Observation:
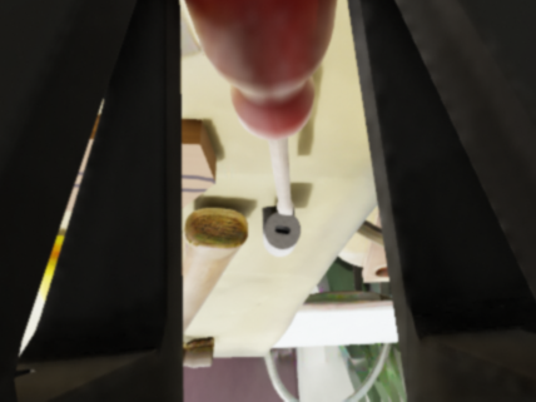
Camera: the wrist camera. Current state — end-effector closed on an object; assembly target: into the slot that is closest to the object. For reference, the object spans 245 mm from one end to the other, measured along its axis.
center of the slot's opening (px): (282, 229)
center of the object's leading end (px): (285, 213)
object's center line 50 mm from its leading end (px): (283, 192)
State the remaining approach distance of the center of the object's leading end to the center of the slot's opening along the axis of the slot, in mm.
Can't tell exactly from nearly end-on: about 18 to 49 mm. A side view would settle it.
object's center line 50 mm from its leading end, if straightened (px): (292, 189)
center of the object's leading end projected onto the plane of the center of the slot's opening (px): (282, 224)
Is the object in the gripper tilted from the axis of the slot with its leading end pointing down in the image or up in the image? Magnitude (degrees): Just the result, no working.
up, 1°
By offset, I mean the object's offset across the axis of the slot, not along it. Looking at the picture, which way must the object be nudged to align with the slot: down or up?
Down
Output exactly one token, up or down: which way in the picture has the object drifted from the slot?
up
